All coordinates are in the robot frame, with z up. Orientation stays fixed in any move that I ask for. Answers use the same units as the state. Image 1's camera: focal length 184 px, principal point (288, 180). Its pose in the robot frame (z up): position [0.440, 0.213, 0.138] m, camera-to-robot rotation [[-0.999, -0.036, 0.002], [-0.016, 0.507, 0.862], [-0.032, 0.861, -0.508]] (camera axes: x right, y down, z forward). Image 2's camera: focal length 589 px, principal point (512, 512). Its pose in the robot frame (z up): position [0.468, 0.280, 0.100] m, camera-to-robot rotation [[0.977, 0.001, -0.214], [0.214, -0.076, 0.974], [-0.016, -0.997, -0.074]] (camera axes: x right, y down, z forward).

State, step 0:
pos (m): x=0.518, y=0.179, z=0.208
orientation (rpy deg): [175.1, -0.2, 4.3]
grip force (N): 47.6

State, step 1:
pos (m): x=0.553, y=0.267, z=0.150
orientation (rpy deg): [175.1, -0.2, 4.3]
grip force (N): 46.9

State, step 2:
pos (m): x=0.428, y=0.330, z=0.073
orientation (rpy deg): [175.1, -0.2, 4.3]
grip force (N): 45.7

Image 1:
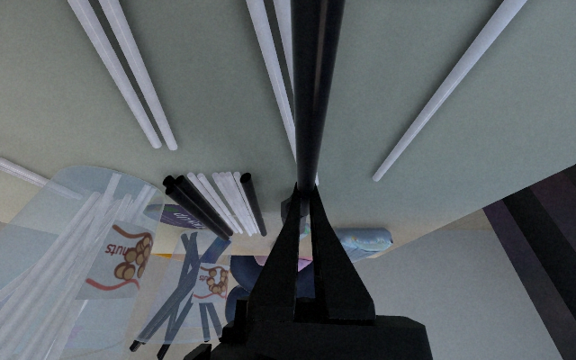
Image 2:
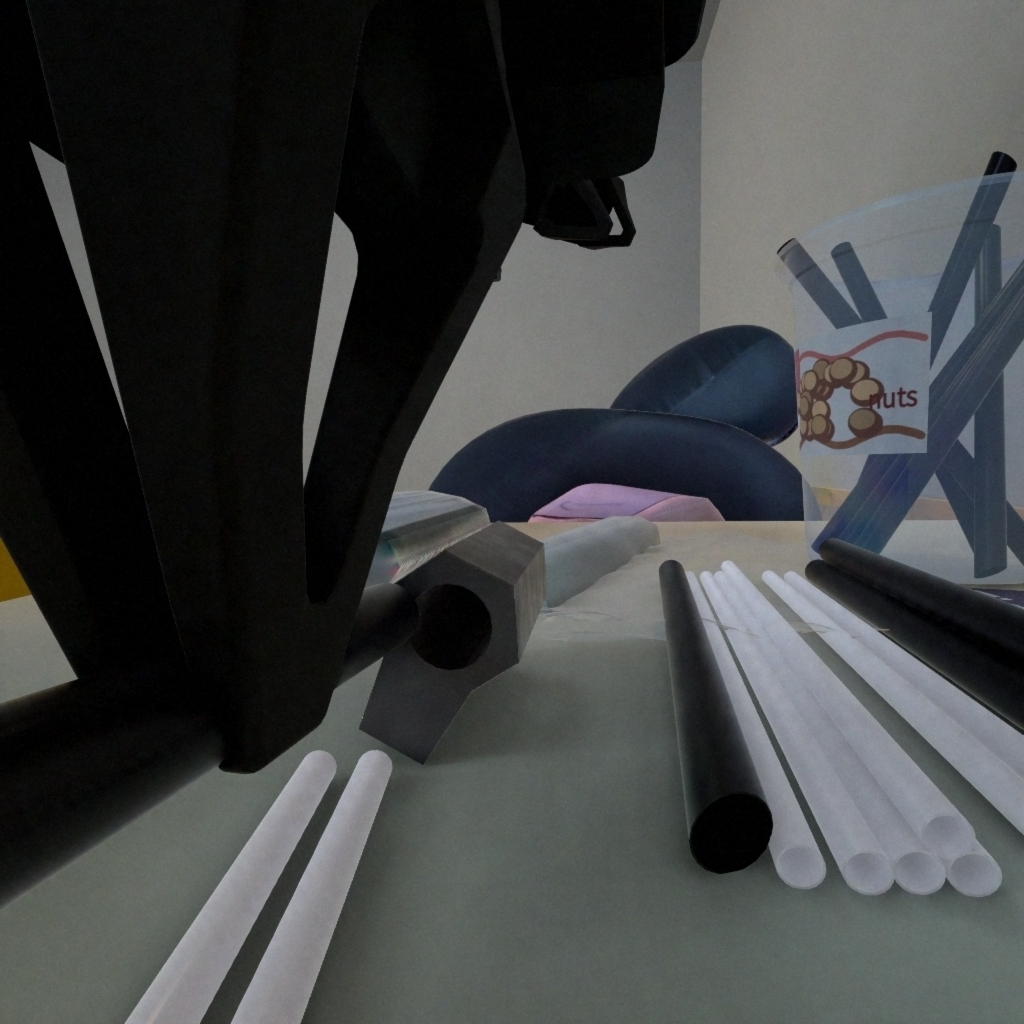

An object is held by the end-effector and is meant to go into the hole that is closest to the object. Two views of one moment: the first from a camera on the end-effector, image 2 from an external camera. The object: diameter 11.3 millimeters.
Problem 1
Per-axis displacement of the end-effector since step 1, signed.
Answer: x=-0.125, y=0.063, z=-0.077

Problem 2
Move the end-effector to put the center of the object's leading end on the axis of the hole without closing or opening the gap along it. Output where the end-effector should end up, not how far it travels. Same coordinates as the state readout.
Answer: x=0.438, y=0.331, z=0.070
